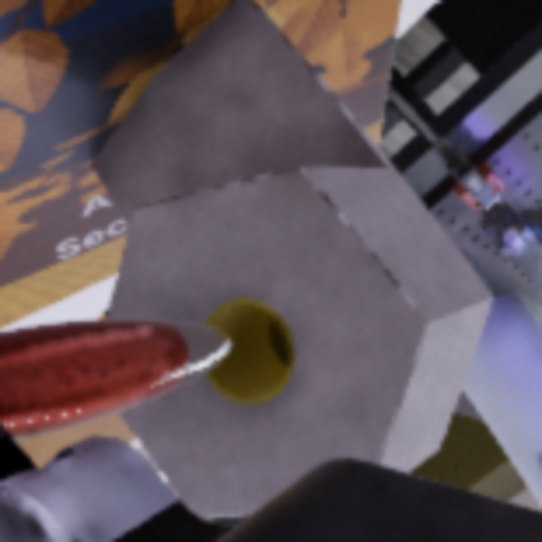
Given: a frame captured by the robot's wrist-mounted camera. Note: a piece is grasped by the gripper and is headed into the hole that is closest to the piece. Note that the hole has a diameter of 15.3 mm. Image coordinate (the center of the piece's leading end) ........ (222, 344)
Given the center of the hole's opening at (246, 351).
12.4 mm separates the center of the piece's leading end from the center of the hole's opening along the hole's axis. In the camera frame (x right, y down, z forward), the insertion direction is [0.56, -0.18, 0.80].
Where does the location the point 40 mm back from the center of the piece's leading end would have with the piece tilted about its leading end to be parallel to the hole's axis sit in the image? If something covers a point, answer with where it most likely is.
(69, 388)
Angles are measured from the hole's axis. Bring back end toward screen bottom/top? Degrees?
Toward screen bottom, 3°
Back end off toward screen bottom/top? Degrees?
Toward screen top, 3°
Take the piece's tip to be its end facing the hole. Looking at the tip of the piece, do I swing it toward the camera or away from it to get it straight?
Away
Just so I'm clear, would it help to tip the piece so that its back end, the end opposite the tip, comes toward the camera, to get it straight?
Yes
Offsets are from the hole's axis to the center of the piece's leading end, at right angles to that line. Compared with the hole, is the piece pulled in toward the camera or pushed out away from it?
Pulled in
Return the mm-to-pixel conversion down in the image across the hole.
6.3
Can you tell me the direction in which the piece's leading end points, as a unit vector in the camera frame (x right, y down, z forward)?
[0.67, -0.15, 0.73]
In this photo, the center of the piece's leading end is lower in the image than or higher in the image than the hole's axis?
higher
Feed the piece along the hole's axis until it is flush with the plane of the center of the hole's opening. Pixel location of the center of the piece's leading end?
(257, 333)
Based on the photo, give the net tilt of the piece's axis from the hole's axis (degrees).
7°
